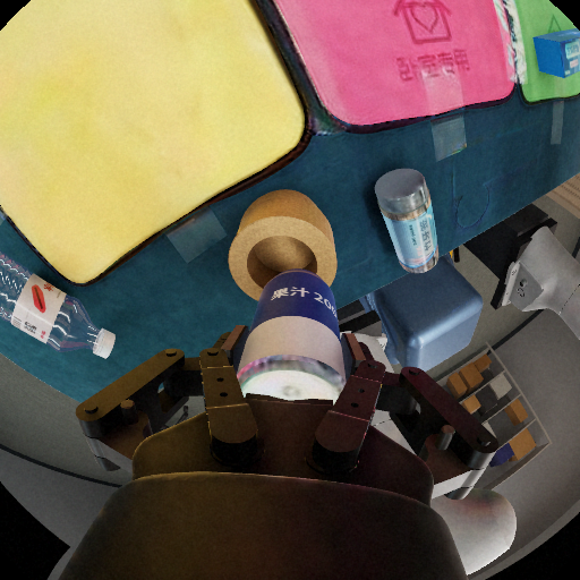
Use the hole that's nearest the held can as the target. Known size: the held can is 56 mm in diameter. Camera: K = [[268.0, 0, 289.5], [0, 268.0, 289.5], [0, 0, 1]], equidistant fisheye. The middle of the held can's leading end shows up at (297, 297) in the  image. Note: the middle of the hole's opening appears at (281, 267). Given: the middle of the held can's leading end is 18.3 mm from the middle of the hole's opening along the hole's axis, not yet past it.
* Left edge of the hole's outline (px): (246, 263)
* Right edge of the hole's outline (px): (317, 270)
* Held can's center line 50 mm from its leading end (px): (294, 338)
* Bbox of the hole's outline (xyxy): [246, 235, 317, 294]
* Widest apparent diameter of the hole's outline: 71 px
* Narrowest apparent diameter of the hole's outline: 58 px
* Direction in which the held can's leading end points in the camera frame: [0.06, -0.48, 0.87]
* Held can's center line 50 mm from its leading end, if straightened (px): (294, 348)
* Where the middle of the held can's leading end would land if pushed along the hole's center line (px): (298, 283)

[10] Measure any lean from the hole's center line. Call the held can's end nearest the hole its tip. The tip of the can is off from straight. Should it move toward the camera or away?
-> toward

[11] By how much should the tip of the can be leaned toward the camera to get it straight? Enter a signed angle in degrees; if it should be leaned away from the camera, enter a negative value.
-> 10.1°

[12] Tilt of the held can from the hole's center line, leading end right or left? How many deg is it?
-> Right, 1.0 degrees

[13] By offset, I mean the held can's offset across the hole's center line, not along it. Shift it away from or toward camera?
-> Toward

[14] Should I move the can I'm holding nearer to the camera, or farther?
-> I should move it nearer.
